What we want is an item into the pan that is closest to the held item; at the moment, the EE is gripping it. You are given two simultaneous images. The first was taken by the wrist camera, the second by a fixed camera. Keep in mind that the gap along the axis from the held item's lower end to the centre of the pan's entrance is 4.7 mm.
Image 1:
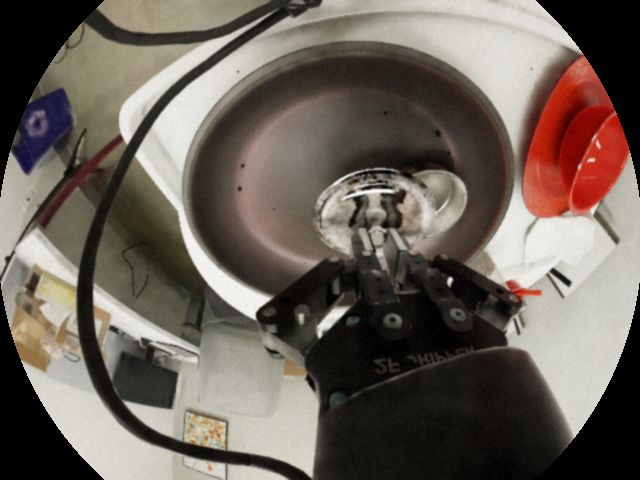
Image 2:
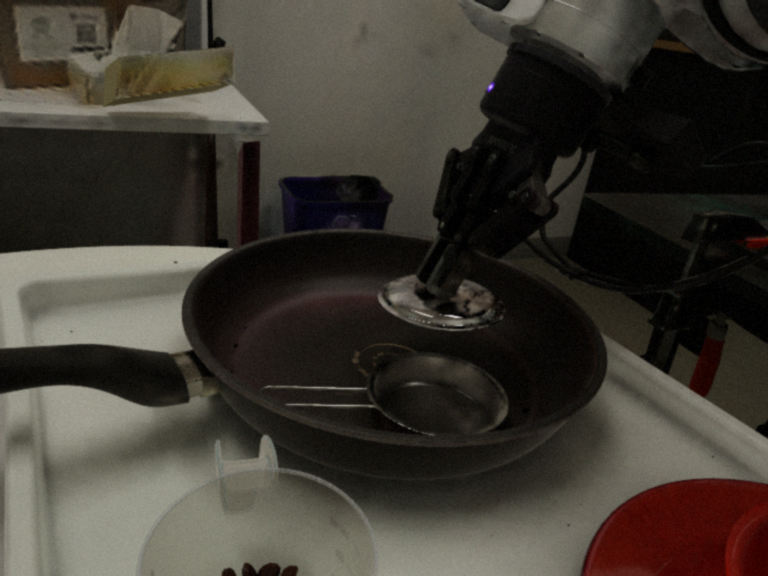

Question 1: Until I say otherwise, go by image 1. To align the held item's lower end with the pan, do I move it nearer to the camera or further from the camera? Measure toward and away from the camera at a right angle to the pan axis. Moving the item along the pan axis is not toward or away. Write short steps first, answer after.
Image 1: leading end at [375, 220], pan at [359, 241]
Image 2: leading end at [440, 302], pan at [397, 303]
Let g be the gap along the axis, d the offset away from image 1's camera, and s the offset to the right in image 1
s ≈ 16.5 mm
In image 1 it looks -14.4 mm out along the axis: 0.78 g + 0.62 d - 0.03 s = -14.4
In image 2 it looks 5.7 mm out along the axis: 0.89 g - 0.27 d - 0.37 s = 5.7
Solving: g = 4.7 mm, d = -28.3 mm
=> Further
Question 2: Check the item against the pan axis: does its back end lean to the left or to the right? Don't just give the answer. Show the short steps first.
Leading end at [375, 220]
10 mm back along its center line: [376, 230]
If it were straight, that would be at [377, 229]
The difference has a component of 1.0 px to the left
At about 1.33 px/mm, that's 1.0 / 1.33 = 0.8 mm
Its back end leans asin(0.8 / 10) = 5° that way, so its leading end points to the right
=> Left
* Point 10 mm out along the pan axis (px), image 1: [360, 250]
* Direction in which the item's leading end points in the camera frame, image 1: [0.07, -0.78, 0.63]
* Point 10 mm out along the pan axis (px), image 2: [399, 291]
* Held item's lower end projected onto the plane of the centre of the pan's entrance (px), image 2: [439, 307]
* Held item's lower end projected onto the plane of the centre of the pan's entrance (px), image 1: [374, 216]
